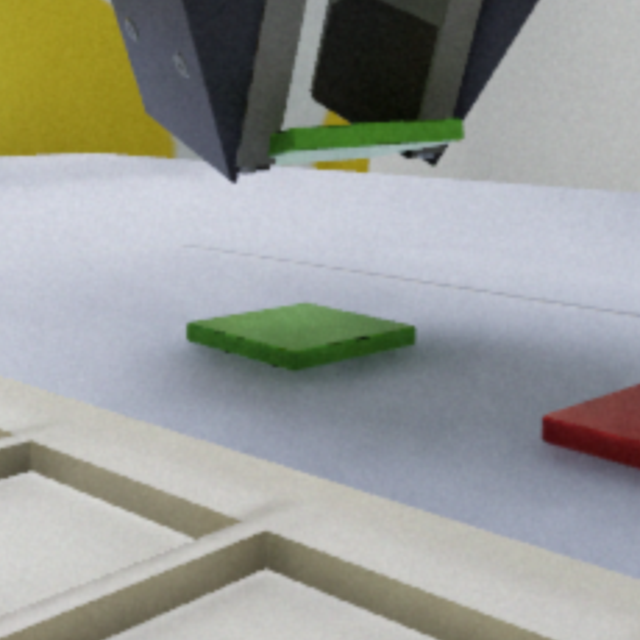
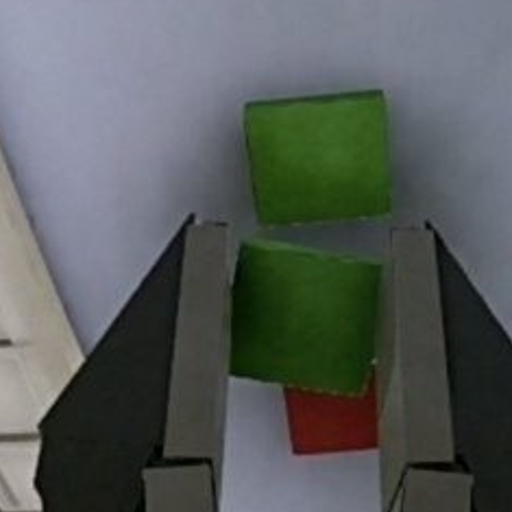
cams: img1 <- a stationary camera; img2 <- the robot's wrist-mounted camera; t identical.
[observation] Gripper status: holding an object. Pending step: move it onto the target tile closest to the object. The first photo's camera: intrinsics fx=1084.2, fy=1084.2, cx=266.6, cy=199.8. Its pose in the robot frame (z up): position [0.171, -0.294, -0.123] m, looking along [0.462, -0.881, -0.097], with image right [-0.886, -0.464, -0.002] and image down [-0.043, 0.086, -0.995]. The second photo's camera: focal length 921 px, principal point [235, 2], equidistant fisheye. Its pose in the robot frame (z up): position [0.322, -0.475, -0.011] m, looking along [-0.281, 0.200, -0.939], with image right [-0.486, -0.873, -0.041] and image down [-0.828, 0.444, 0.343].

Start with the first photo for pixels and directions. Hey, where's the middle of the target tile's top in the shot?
[300, 324]
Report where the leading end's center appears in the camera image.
[338, 154]
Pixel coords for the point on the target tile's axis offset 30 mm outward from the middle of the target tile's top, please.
[300, 129]
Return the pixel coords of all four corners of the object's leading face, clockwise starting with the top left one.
[221, 168], [294, 151], [467, 139], [374, 157]
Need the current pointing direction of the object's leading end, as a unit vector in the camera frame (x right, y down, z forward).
[0.10, 1.00, -0.02]
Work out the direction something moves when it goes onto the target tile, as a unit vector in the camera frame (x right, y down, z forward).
[0.00, 1.00, 0.10]
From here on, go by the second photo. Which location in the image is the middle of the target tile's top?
[319, 164]
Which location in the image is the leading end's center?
[304, 315]
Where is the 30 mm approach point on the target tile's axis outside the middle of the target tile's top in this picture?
[327, 261]
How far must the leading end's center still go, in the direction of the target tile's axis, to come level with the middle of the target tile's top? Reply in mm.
27 mm
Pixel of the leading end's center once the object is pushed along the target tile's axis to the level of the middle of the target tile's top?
[301, 226]
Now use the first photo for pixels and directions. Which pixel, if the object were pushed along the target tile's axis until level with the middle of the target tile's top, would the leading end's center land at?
[338, 343]
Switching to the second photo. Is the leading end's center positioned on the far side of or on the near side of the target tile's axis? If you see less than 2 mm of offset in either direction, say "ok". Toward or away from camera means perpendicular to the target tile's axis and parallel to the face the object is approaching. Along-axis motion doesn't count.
Far side
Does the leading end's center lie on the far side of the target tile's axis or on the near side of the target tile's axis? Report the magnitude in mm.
Far side, 13 mm
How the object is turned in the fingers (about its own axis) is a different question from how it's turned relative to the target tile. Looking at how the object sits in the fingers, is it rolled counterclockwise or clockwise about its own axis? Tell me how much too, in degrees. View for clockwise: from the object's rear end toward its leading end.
Clockwise, 10°
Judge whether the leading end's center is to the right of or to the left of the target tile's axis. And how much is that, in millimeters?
Left, 4 mm
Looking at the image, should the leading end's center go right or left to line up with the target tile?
Right
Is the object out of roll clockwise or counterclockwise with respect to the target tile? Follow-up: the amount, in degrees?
Clockwise, 17°
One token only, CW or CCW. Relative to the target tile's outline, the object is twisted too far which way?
CW
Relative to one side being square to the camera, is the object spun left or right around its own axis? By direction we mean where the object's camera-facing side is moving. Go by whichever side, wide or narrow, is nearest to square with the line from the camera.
Right
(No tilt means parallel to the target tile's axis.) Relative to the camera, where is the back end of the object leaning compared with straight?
Toward the camera
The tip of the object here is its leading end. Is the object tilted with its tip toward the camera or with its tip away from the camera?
It's tilted 9° with its tip away from the camera.
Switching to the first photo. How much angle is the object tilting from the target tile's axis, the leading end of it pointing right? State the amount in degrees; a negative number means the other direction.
6
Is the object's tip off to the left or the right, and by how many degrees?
The right, 6°
